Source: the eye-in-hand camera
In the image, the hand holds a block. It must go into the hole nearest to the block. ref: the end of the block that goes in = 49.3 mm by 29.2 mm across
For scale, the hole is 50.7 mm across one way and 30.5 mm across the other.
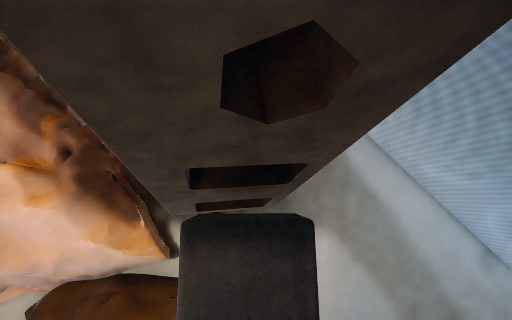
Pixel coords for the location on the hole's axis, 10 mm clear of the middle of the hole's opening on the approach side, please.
(247, 199)

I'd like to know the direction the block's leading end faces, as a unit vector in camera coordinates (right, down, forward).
[-0.01, -0.99, 0.15]

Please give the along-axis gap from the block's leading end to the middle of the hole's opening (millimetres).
17.3

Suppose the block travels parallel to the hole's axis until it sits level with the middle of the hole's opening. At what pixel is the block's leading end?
(244, 176)

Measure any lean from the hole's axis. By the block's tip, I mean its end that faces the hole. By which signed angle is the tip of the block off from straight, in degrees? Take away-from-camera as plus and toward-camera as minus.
-13°

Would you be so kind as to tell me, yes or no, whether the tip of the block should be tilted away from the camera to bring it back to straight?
Yes

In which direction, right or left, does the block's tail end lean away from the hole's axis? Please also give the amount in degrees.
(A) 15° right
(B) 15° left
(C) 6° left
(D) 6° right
C

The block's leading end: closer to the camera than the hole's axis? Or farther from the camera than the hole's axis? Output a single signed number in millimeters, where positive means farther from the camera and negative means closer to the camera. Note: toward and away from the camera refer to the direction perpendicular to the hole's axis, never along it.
-1.5

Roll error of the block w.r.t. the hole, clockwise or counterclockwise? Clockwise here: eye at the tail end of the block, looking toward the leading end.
counterclockwise

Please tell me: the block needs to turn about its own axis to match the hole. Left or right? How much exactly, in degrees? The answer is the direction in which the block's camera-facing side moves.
8° right

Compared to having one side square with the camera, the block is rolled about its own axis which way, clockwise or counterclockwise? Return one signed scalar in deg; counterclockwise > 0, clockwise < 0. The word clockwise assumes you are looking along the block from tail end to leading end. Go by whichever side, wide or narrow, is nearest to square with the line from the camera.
-1
